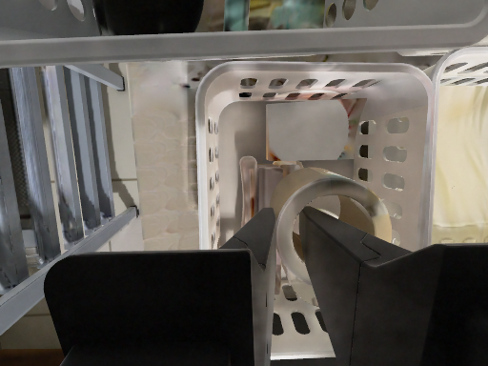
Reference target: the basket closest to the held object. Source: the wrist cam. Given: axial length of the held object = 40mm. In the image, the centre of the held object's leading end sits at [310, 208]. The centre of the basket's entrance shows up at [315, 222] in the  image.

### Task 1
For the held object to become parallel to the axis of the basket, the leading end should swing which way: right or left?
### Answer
Left
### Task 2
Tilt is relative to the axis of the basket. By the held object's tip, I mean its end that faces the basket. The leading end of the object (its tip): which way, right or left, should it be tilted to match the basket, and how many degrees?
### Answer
Left, 5°
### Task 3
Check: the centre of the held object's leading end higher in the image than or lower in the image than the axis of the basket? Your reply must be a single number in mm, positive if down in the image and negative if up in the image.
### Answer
-10.5
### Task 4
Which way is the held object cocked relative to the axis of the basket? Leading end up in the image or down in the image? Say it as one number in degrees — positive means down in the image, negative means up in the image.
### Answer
0
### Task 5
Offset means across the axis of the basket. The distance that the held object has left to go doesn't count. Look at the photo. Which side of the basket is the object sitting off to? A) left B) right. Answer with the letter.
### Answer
A
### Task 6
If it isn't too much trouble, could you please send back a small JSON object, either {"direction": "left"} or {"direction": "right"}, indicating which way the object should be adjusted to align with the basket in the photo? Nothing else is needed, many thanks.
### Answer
{"direction": "right"}
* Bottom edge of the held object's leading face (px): [309, 248]
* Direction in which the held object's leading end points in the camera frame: [0.03, -0.14, 0.99]
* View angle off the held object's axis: 17 deg
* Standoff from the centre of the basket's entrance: 13.1 mm
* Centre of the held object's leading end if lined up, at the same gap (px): [323, 229]
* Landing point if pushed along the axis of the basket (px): [303, 202]
